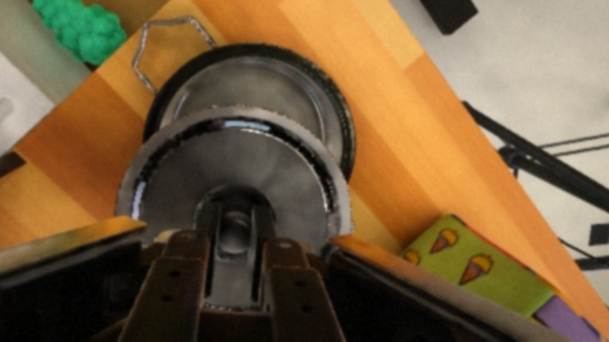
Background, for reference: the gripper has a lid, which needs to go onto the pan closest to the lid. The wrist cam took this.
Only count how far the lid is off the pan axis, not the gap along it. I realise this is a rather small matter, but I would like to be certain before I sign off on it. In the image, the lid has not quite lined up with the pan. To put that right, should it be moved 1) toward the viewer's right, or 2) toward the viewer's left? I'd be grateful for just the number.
1

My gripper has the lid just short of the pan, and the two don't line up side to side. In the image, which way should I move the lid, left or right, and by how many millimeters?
Right, 9.1 mm

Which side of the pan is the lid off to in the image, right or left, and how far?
Left, 9.1 mm

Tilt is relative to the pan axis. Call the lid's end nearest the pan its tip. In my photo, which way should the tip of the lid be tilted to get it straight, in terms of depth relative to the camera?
Toward the camera

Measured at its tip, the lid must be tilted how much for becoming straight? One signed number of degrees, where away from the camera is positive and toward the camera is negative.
-7°

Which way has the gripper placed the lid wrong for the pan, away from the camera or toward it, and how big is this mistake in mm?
Away from the camera, 24.5 mm.

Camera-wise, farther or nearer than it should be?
Farther

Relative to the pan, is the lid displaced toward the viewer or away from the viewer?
Away from the viewer
